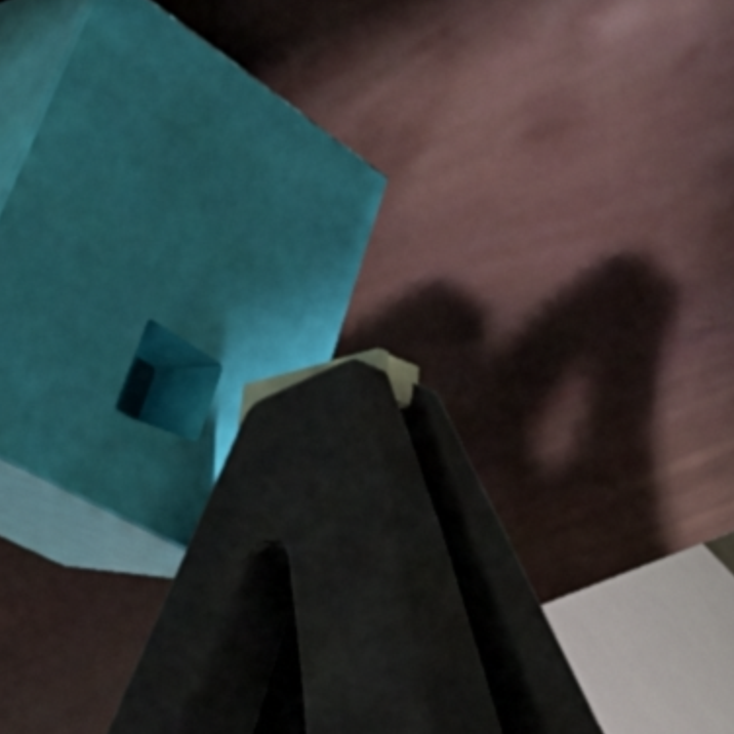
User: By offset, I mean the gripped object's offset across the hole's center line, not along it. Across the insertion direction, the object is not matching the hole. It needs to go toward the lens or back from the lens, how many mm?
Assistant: Toward the lens, 3.5 mm.
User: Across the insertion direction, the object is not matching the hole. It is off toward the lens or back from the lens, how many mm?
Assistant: Back from the lens, 3.5 mm.
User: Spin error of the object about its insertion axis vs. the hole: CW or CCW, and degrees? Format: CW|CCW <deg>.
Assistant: CCW 8
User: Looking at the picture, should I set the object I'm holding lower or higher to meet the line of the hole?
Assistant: higher
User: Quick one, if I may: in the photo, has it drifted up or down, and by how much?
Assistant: Down, 2.7 mm
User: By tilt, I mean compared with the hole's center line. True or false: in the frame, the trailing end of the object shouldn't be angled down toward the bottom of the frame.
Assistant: False
